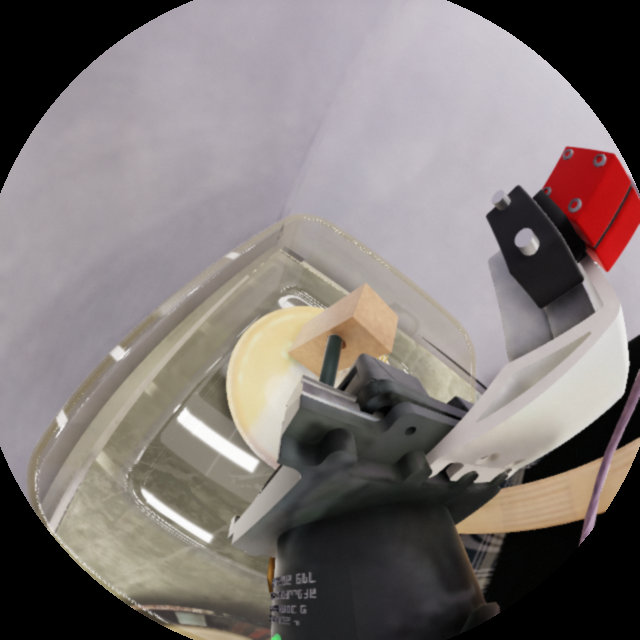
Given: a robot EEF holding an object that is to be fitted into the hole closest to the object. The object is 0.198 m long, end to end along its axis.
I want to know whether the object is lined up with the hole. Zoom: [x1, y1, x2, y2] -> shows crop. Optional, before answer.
[280, 280, 380, 380]
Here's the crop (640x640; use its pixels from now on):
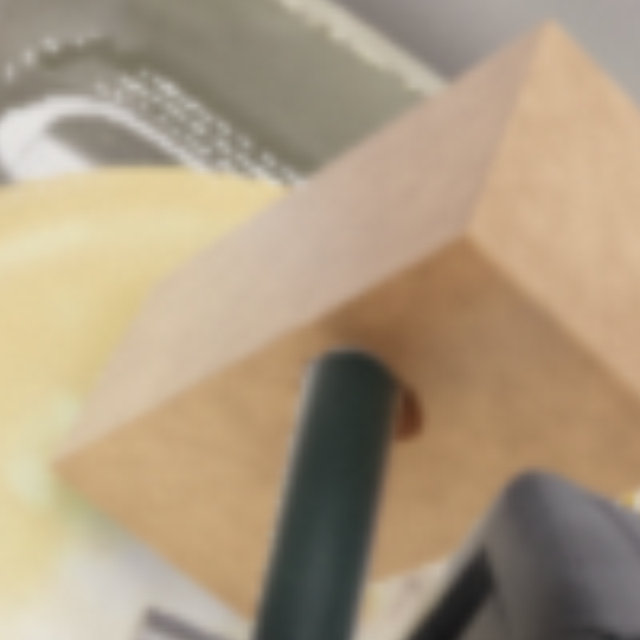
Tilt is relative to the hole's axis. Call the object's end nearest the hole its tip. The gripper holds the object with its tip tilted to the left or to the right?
The tip is tilted to the left.
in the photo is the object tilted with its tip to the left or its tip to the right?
left
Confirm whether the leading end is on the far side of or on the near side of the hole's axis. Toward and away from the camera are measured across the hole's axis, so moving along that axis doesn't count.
near side
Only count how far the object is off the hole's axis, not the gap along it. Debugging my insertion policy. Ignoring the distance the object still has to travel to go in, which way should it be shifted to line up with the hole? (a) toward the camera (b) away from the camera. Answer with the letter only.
b
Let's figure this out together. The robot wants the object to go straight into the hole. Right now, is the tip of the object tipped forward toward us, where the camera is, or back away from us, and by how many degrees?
Back away from us, 4 degrees.
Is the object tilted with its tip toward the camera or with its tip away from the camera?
It's tilted 4° with its tip away from the camera.
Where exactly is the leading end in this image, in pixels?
(357, 364)
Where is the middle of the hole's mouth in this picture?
(359, 400)
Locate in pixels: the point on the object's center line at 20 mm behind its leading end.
(334, 484)
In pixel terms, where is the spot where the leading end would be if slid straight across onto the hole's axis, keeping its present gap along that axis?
(354, 412)
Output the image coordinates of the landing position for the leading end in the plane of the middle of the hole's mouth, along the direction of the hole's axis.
(363, 352)
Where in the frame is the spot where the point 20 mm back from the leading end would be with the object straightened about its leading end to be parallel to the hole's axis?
(306, 481)
